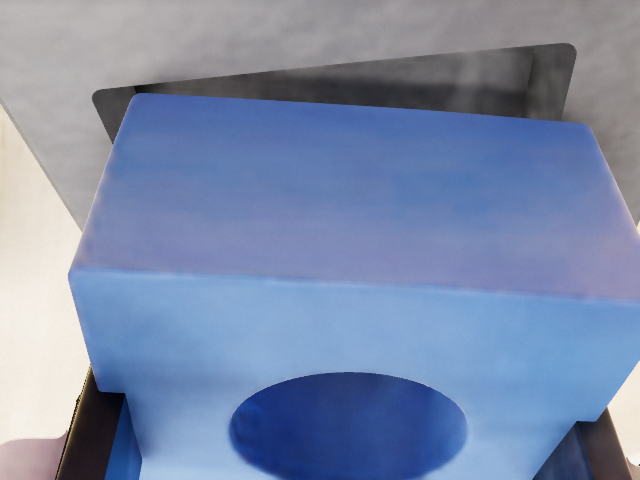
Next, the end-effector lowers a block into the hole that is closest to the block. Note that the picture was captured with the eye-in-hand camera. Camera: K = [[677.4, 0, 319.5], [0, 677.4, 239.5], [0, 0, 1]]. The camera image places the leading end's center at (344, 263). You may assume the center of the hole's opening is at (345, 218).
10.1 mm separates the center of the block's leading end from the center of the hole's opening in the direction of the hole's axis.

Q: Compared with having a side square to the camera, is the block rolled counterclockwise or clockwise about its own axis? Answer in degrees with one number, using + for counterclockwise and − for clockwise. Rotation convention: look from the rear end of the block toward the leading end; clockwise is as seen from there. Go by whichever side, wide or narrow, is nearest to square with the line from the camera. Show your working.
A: Across its leading end, its midline runs from (153, 252) to (531, 274)
Square to the camera, that would run from (156, 265) to (536, 260)
So it's rolled about 6° clockwise
Final answer: -6
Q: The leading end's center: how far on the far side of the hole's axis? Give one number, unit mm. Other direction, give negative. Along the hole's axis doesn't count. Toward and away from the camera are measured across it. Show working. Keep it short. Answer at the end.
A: Leading end at (344, 263), hole at (345, 218)
Gap along the axis ≈ 10.1 mm
Pushed straight in, it lands at (341, 223)
Its miss has a component of 4.7 px farther from the camera
Scale that way ≈ 2.95 px/mm
Offset = 4.7 / 2.95 = 1.6 mm
Final answer: 1.6
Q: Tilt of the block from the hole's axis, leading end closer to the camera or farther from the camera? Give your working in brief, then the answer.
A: If it were straight, the block would be seen about 56° from end-on
It's seen about 48° from end-on
Its rear end leans 56 - 48 = 8° closer to the camera, so its leading end points farther from the camera
Final answer: farther
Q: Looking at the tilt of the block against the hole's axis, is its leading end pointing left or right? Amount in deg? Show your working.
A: Leading end at (344, 263)
30 mm back along its center line: (346, 395)
If it were straight, that would be at (355, 406)
The difference has a component of 8.0 px left
At about 5.85 px/mm, that's 8.0 / 5.85 = 1.4 mm
Its rear end leans asin(1.4 / 30) = 3° that way, so its leading end points right
Final answer: 3° right
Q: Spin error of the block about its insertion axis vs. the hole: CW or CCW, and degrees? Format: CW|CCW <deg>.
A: CW 9
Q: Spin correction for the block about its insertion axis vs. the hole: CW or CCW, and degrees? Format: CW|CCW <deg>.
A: CCW 9
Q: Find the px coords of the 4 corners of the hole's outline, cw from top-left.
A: (84, 89), (583, 39), (513, 300), (200, 327)
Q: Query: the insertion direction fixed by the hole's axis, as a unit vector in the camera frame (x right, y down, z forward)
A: [-0.04, -0.81, 0.59]
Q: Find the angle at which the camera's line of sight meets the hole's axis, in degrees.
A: 52
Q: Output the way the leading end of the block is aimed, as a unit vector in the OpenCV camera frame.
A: [0.01, -0.72, 0.70]
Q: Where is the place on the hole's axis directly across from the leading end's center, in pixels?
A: (348, 258)
